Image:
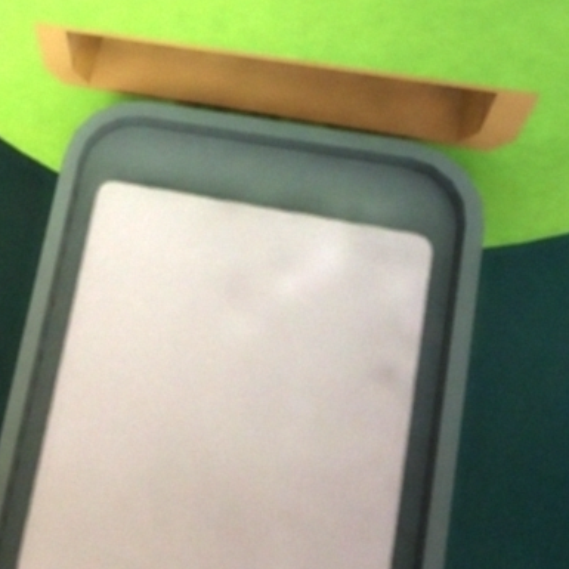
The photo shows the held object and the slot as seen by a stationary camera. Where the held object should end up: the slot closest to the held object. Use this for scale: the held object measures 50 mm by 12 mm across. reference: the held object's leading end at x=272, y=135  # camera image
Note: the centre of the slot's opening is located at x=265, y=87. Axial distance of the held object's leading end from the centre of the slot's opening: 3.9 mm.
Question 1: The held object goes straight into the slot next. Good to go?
Not yet. Swing the held object's tail end 9.7 degrees towards the camera, pivoting on its leading end. Move the held object 2 mm left and 5 mm towards the camera. Then guide it straight in.
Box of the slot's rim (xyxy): [65, 30, 495, 138]
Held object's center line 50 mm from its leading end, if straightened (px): x=194, y=524
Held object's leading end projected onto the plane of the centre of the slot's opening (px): x=277, y=108
